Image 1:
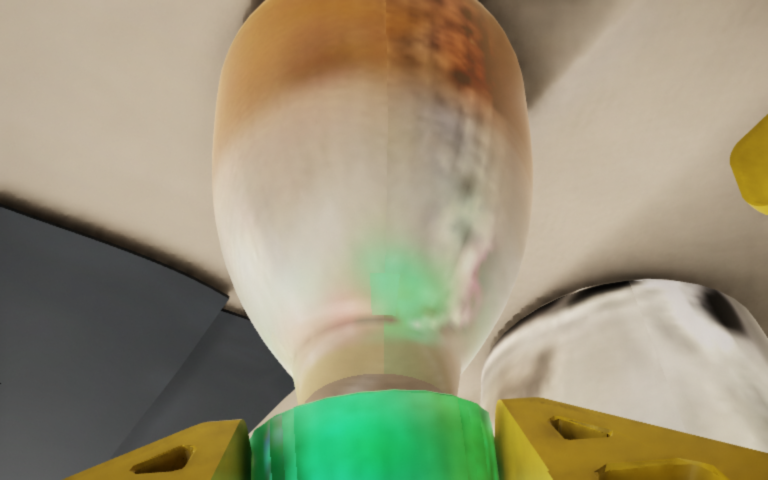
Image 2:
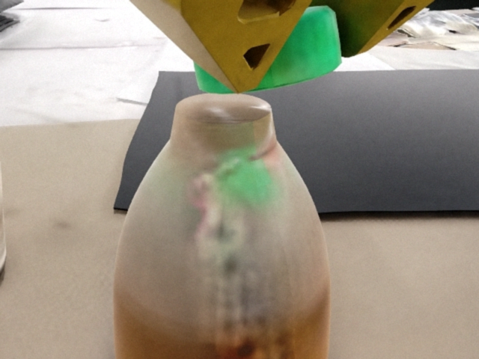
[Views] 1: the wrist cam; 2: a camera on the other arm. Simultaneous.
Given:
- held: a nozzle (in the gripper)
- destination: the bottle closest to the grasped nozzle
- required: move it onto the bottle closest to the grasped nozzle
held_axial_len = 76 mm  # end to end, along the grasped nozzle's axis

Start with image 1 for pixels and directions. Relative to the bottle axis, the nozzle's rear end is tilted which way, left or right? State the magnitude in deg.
4° right

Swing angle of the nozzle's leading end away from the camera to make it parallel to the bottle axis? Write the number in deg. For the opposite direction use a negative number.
13

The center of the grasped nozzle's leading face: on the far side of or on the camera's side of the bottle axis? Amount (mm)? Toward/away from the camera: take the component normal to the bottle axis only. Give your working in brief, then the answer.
Image 1: leading end at (370, 431), bottle at (377, 417)
Image 2: leading end at (269, 76), bottle at (223, 106)
Let g be the gap along the axis, d the offset away from image 1's camera, and s the offset to the right in image 1
s ≈ -1.0 mm
In image 1 it looks 1.7 mm out along the axis: 0.85 g + 0.52 d = 1.7
In image 2 it looks 10.1 mm across the axis (right is positive): -0.64 d - 0.77 s = 10.1
Solving: g = 10.9 mm, d = -14.6 mm
=> 14.6 mm to the camera's side

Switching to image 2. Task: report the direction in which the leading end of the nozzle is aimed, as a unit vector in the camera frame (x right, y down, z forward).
[0.18, 0.92, 0.36]

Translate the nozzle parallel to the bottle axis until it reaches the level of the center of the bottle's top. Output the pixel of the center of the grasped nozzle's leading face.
(266, 122)

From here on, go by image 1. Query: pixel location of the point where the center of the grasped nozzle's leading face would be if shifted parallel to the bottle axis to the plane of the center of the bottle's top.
(369, 363)

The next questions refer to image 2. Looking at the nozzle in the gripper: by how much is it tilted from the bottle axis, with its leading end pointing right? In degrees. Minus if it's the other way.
12

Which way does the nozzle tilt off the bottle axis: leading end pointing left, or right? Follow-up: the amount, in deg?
12° right
